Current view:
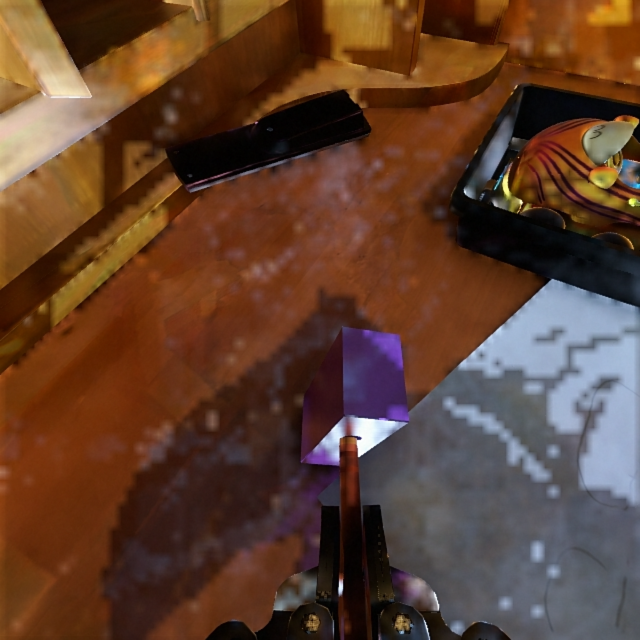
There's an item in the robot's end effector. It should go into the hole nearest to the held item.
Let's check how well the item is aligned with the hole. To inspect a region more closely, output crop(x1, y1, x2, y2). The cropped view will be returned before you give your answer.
crop(290, 420, 400, 530)
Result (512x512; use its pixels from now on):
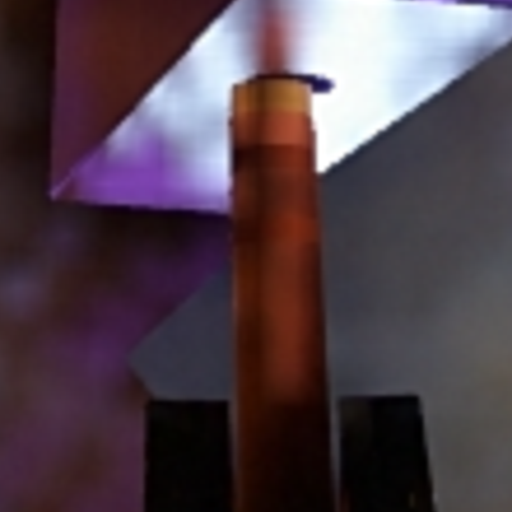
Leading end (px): (270,87)
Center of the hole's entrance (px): (288,85)
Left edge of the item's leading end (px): (229,87)
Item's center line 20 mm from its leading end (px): (279,321)
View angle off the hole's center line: 75°
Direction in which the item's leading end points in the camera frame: [0.00, -0.85, 0.53]

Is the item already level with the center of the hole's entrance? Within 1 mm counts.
Yes
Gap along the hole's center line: 0.0003 m
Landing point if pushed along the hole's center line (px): (270,83)

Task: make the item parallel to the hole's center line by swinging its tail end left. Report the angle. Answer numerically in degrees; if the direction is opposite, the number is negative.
1

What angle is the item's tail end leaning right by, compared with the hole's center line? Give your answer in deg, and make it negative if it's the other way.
1

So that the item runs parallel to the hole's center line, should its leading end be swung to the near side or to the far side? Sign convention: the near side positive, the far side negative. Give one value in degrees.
-1
